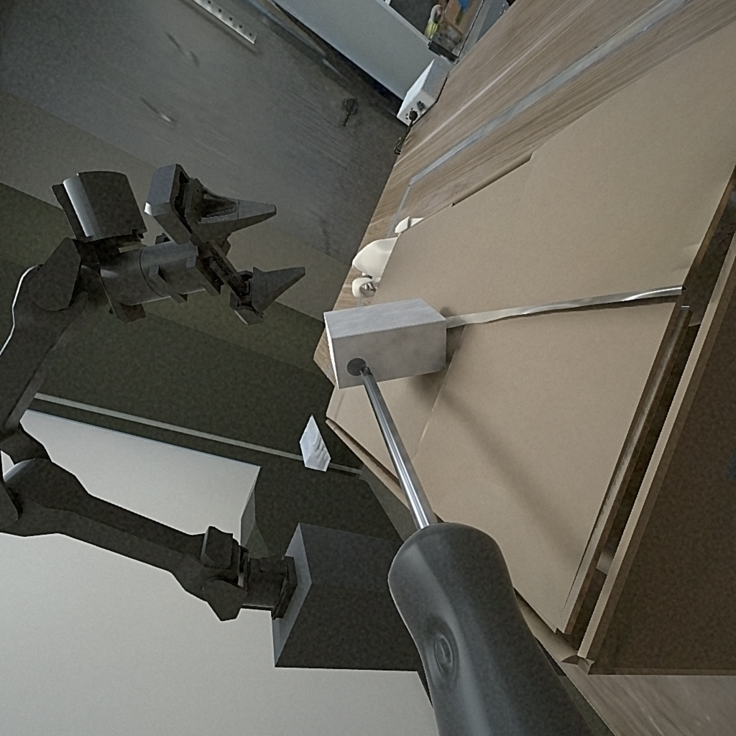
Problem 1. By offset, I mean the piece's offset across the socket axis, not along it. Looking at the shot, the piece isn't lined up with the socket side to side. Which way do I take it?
Left
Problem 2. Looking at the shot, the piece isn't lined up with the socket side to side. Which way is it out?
Right
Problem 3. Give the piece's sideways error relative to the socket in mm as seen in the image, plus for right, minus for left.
+3.2 mm
